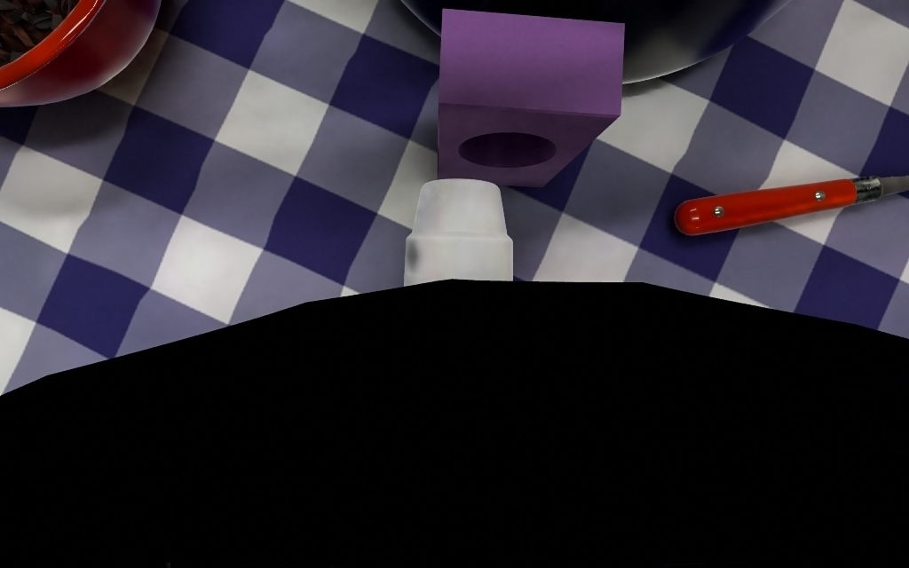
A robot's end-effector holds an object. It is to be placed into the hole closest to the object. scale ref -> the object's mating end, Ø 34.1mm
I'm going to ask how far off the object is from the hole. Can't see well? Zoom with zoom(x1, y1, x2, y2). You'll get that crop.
zoom(290, 0, 650, 360)
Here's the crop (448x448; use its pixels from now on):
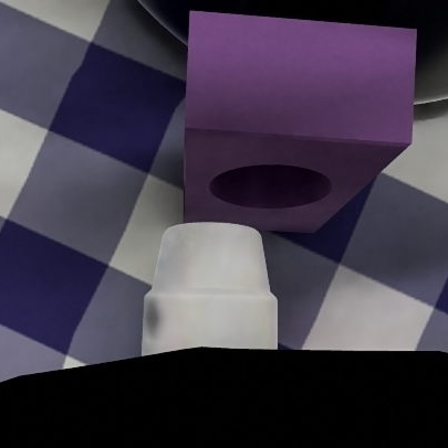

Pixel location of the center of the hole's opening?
[269, 189]

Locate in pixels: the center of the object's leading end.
[212, 228]

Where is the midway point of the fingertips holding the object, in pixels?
[207, 406]

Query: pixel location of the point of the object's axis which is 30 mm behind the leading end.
[209, 330]

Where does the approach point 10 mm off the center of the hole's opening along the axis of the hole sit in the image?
[268, 221]

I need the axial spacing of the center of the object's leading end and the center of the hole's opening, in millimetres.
14.8 mm

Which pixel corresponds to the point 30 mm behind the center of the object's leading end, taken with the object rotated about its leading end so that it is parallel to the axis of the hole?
[207, 330]

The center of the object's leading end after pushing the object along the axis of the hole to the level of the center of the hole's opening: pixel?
[214, 179]

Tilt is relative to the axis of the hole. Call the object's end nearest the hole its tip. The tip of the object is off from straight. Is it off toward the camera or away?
toward

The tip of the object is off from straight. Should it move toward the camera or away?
away

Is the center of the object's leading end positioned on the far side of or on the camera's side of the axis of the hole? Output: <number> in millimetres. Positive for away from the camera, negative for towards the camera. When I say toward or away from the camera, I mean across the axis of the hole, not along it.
-7.5
